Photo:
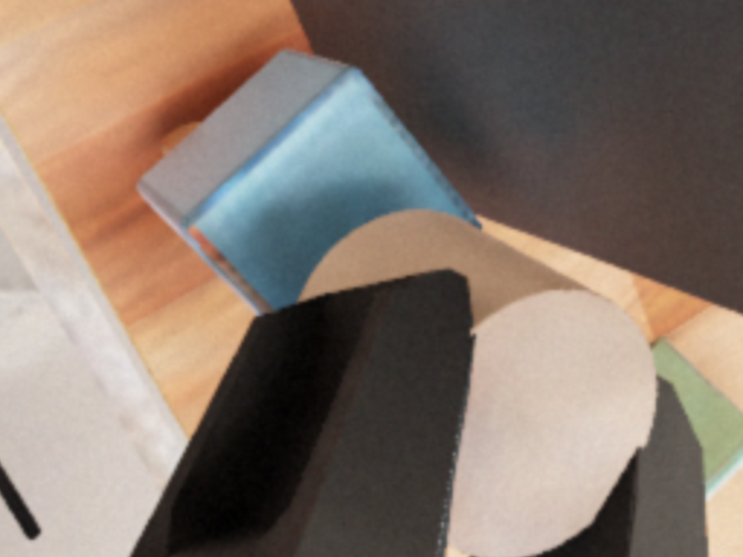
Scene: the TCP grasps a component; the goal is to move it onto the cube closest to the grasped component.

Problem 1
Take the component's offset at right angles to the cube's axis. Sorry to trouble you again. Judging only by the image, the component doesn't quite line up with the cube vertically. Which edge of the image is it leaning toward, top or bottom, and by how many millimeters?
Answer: Bottom, 8.6 mm

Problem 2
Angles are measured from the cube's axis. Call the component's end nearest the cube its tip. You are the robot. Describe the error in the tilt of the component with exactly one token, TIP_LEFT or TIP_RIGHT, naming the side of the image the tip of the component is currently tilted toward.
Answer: TIP_LEFT

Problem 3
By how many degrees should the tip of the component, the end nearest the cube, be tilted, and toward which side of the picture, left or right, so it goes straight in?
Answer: 4° to the right

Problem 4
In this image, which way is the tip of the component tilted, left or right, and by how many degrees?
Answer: Left, 4 degrees

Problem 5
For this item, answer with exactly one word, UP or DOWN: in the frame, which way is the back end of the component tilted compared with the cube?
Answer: DOWN

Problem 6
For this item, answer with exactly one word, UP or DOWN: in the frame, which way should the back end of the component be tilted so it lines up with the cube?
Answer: UP

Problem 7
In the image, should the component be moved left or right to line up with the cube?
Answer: Left

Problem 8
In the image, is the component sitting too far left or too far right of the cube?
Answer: Right
